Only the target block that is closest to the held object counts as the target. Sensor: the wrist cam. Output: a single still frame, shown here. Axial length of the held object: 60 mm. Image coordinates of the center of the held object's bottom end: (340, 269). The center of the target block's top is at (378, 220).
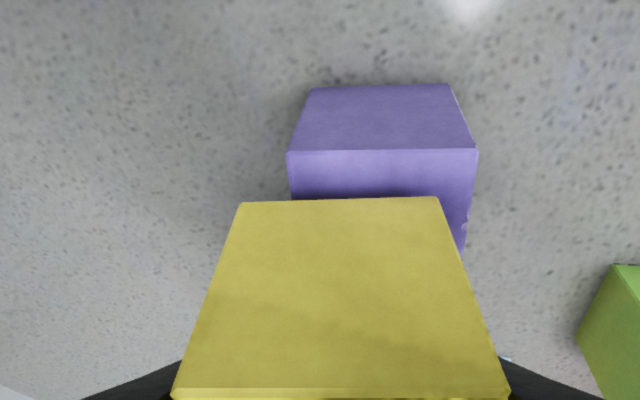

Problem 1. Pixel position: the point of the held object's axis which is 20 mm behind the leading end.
(340, 318)
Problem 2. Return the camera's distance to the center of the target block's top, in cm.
13.1 cm
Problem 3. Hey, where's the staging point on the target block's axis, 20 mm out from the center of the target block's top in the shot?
(379, 264)
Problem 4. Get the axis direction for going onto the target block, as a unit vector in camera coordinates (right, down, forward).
[0.11, -0.56, 0.82]
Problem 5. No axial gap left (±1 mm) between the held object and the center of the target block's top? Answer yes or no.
No
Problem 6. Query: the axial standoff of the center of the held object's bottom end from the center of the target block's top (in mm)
8.8
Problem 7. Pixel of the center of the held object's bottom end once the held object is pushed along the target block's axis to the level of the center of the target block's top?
(342, 250)
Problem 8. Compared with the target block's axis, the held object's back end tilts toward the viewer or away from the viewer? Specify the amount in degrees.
1° toward
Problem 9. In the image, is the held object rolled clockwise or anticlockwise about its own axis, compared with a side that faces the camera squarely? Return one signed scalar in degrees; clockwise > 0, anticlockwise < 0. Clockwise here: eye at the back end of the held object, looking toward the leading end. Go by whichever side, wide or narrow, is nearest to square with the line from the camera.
-2
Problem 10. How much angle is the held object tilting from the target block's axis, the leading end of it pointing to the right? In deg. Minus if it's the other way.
-4
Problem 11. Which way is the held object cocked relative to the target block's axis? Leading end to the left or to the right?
Left
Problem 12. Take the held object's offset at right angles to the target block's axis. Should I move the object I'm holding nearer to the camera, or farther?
I should move it nearer.
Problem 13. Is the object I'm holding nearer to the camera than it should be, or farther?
It's farther than it should be.
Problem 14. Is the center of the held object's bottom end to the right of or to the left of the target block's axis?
Left
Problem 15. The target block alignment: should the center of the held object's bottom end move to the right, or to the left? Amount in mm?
11.3 mm right
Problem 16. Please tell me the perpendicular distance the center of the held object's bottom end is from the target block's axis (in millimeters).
17.8
